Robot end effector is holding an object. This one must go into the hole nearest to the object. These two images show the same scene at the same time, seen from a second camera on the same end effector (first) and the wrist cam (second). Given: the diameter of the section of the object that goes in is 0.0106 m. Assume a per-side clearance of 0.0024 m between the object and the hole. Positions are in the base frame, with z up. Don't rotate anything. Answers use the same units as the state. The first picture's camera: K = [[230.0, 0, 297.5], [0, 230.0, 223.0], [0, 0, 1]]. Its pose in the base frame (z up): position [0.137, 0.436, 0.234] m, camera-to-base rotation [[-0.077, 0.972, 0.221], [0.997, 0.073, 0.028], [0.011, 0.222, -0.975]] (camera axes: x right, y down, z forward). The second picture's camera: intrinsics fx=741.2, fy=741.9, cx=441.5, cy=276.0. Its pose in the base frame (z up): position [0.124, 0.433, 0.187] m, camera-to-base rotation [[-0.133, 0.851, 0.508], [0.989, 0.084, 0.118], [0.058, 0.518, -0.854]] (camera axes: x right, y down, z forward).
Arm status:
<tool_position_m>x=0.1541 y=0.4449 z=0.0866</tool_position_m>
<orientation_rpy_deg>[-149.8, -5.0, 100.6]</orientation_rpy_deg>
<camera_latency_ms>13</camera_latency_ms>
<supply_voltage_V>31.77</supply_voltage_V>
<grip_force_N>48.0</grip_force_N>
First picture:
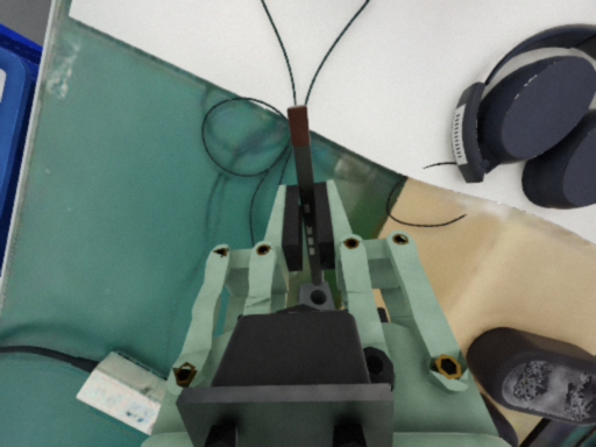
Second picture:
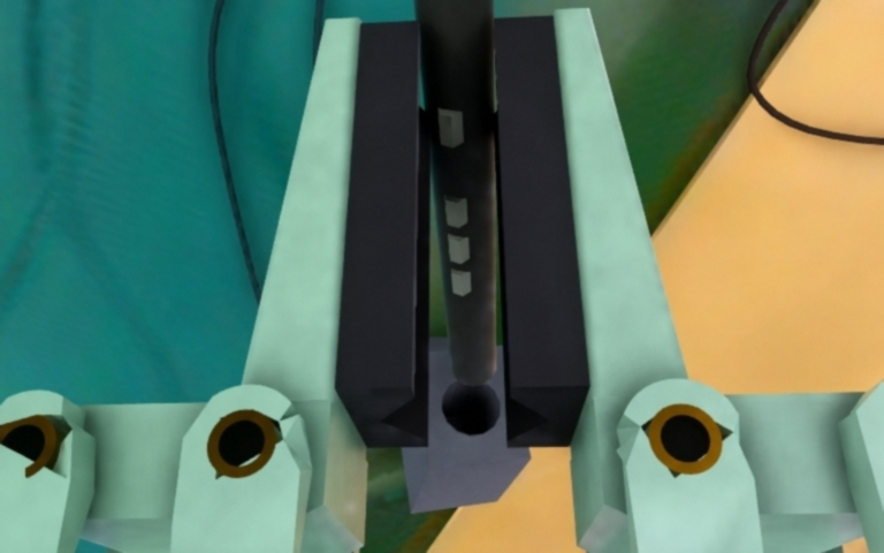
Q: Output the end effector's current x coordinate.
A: 0.1541
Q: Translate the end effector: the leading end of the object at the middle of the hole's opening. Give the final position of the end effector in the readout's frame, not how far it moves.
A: x=0.1747 y=0.4485 z=0.0757
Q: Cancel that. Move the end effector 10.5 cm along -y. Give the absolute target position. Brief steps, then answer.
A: Now at x=0.1541 y=0.4449 z=0.0866
Move by x=0.0000 y=-0.1050 z=0.0000
x: 0.1541 + 0.0000 = 0.1541
y: 0.4449 - 0.1050 = 0.3399
z: 0.0866 + 0.0000 = 0.0866
=> x=0.1541 y=0.3399 z=0.0866
